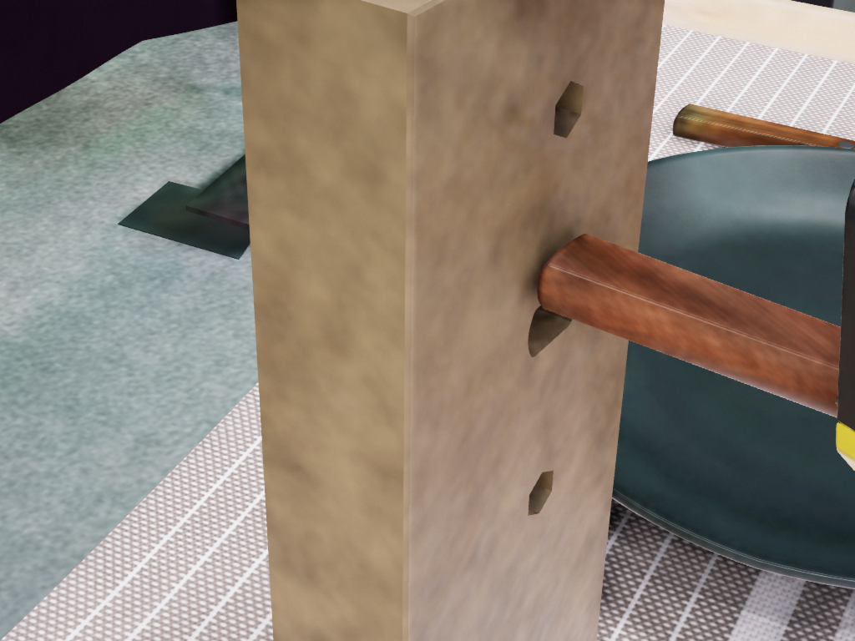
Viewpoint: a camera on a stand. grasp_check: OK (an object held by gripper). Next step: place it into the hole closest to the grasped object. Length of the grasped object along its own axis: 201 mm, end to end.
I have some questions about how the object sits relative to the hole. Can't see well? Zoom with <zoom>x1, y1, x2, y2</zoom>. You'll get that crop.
<zoom>470, 90, 840, 460</zoom>
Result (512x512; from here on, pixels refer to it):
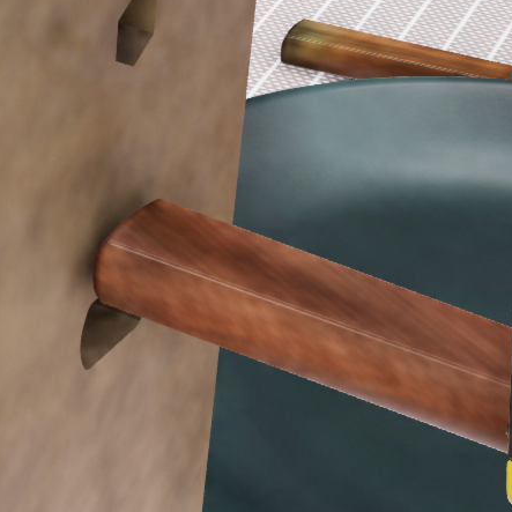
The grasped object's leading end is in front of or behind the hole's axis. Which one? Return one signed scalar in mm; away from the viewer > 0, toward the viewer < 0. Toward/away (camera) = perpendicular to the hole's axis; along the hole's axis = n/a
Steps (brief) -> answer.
Leading end at (114, 244), hole at (115, 314)
Gap along the axis ≈ 0.6 mm
Pushed straight in, it lands at (110, 242)
Its miss has a component of 29.6 px toward the viewer
Scale that way ≈ 3.13 px/mm
Offset = 29.6 / 3.13 = 9.5 mm
Final answer: -9.5
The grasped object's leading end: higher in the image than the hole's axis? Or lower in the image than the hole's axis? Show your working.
Leading end at (114, 244), hole at (115, 314)
Gap along the axis ≈ 0.6 mm
Pushed straight in, it lands at (110, 242)
Its miss has a component of 65.8 px toward the top of the picture
Scale that way ≈ 7.75 px/mm
Offset = 65.8 / 7.75 = 8.5 mm
Final answer: Higher
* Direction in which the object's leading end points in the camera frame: [-0.82, -0.33, 0.46]
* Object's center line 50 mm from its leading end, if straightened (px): (485, 378)
